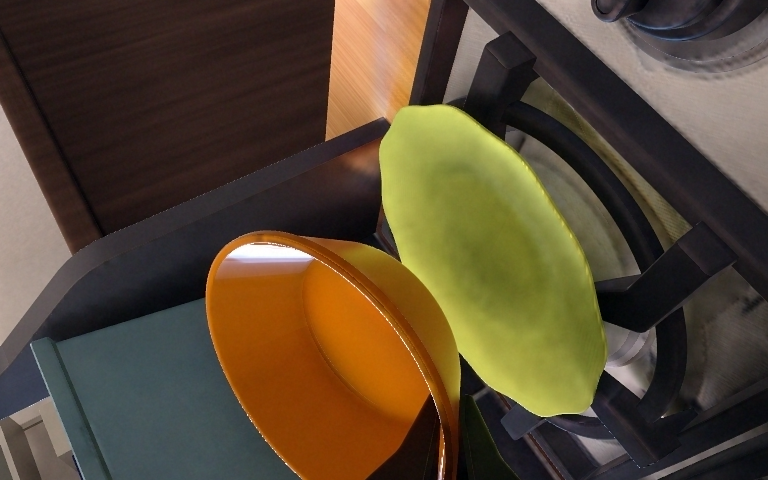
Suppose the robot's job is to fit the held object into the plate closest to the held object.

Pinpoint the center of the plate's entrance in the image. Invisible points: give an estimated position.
(470, 268)
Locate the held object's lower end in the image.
(379, 330)
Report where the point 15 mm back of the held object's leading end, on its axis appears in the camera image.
(343, 360)
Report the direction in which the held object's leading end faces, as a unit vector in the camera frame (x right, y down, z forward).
[0.60, -0.41, 0.68]
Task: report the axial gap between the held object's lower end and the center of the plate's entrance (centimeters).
3.58
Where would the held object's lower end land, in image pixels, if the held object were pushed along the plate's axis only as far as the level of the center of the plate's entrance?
(480, 273)
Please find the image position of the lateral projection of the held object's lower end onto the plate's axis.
(370, 323)
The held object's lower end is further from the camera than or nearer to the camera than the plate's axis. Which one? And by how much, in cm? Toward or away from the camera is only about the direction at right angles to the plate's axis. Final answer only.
0.36 cm nearer
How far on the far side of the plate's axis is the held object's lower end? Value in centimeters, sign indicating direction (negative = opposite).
-0.36
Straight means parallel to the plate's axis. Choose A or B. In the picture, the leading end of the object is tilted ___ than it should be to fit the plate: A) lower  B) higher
B
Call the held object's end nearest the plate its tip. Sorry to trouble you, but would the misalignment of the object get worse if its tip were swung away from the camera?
Yes
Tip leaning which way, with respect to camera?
Away from the camera.
